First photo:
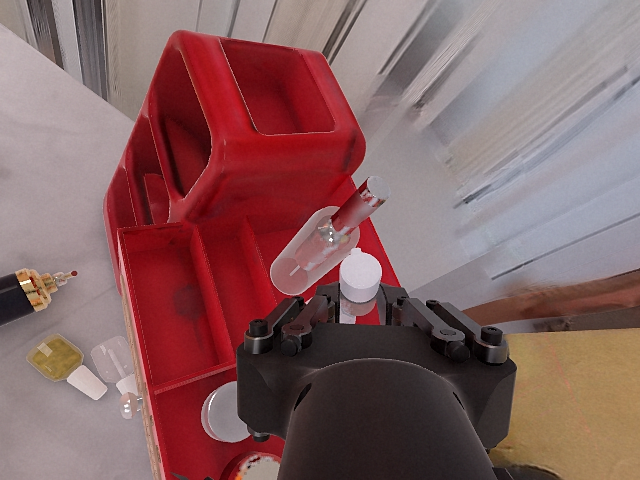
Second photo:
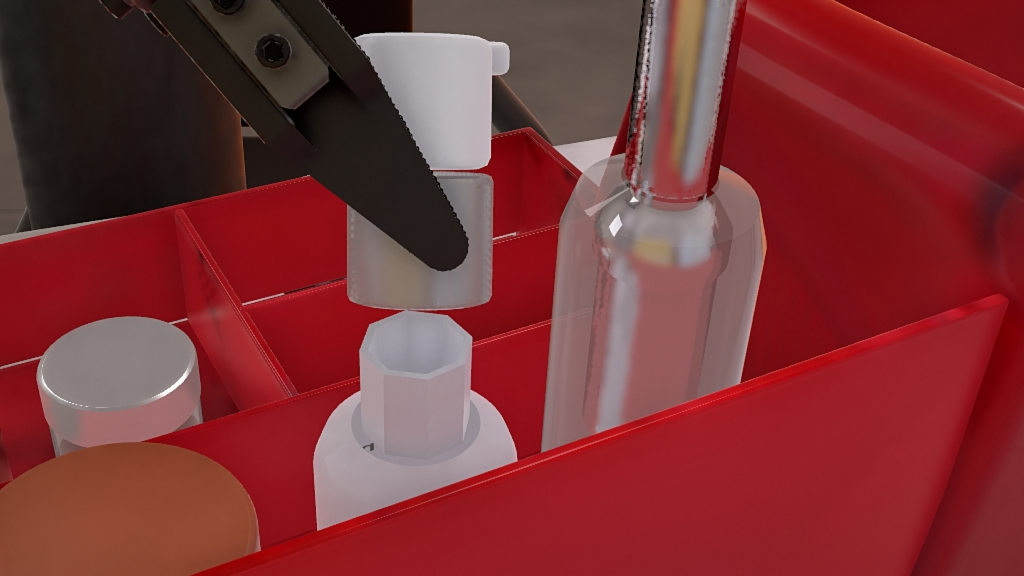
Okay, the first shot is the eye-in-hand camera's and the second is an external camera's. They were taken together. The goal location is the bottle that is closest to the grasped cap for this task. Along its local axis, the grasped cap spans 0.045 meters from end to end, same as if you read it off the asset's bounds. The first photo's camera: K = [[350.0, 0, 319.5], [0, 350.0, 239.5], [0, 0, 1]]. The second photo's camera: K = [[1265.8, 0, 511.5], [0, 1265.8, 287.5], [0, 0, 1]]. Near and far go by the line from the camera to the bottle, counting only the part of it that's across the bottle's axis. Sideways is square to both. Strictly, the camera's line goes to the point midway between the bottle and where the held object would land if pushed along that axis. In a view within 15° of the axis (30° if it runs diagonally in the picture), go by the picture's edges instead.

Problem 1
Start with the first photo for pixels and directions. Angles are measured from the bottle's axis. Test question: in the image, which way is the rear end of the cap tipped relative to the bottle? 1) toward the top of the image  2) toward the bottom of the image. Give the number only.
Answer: 1

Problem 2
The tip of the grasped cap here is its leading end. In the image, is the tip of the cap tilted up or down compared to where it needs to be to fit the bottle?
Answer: down

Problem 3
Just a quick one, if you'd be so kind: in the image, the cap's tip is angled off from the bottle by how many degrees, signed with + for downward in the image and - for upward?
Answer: +16.4°

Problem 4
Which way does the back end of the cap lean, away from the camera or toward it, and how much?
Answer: Toward the camera, 23.0 degrees.

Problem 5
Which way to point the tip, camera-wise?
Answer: Toward the camera.
